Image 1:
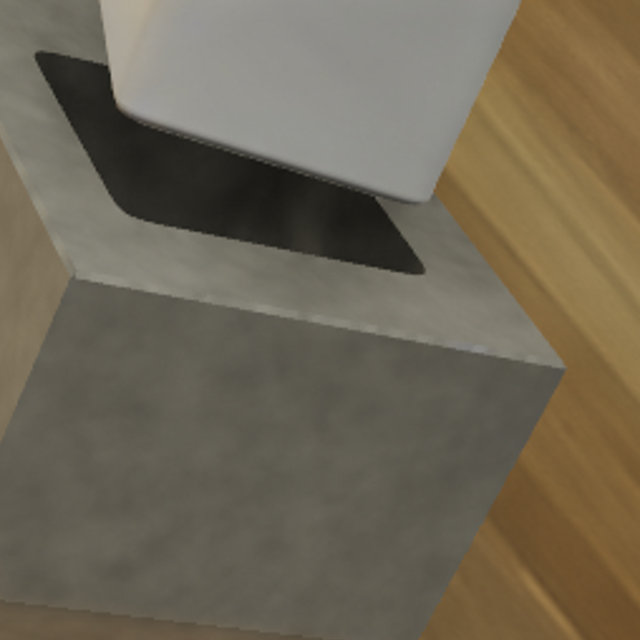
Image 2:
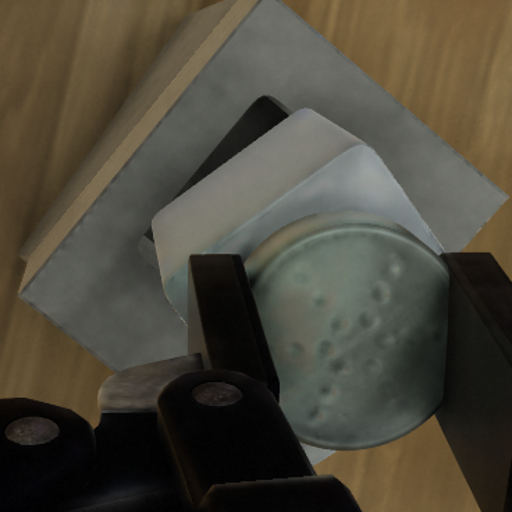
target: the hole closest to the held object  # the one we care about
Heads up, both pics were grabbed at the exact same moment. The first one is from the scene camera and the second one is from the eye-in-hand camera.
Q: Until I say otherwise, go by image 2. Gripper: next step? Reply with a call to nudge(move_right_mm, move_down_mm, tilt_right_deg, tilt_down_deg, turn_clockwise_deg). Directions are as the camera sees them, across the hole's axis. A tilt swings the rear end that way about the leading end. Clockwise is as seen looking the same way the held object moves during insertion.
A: nudge(-0.2, 0.3, 0, -1, -14)
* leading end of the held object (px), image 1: (253, 103)
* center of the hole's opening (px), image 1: (226, 160)
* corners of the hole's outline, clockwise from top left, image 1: (27, 46), (313, 112), (434, 279), (122, 217)
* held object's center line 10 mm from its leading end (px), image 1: (287, 22)
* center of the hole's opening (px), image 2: (276, 235)
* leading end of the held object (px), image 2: (282, 240)
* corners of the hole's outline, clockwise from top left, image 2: (264, 88), (421, 221), (287, 374), (131, 248)
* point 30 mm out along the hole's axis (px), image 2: (300, 266)
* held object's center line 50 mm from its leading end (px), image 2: (331, 311)
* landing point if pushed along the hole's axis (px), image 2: (277, 233)
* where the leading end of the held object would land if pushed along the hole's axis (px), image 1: (227, 161)

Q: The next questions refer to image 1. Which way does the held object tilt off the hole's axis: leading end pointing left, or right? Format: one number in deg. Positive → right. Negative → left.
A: +1
